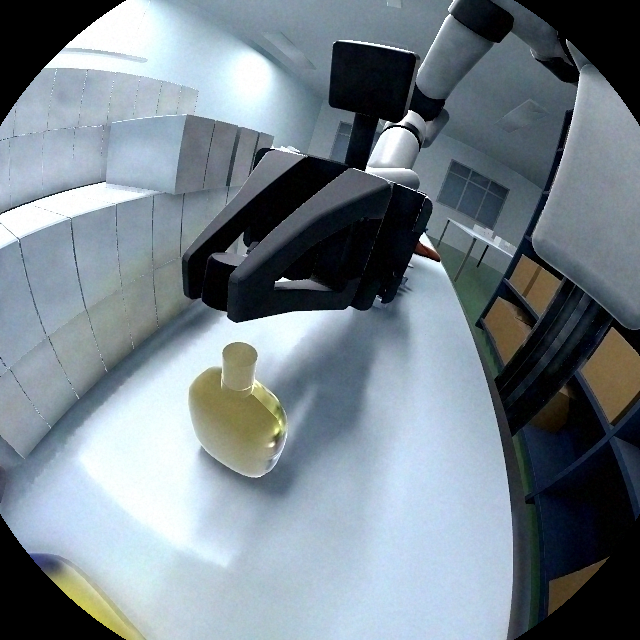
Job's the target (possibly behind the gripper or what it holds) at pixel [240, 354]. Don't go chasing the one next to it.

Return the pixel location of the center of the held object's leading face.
(224, 301)
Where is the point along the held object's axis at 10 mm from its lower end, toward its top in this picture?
(230, 271)
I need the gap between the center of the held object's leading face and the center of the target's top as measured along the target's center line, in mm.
13.4 mm
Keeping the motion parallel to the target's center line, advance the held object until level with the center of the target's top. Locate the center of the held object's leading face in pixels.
(222, 334)
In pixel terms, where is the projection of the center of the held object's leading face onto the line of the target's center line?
(243, 320)
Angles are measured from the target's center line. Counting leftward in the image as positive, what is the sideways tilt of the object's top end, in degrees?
-6°
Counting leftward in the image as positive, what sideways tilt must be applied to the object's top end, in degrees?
6°
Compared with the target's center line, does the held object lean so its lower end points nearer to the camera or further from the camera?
nearer
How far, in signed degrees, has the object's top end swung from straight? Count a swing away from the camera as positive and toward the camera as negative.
+9°
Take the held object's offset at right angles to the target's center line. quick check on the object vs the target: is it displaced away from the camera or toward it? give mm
away from the camera, 8.7 mm
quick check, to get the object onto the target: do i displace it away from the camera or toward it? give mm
toward the camera, 8.7 mm
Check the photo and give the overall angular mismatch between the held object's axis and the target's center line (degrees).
11°
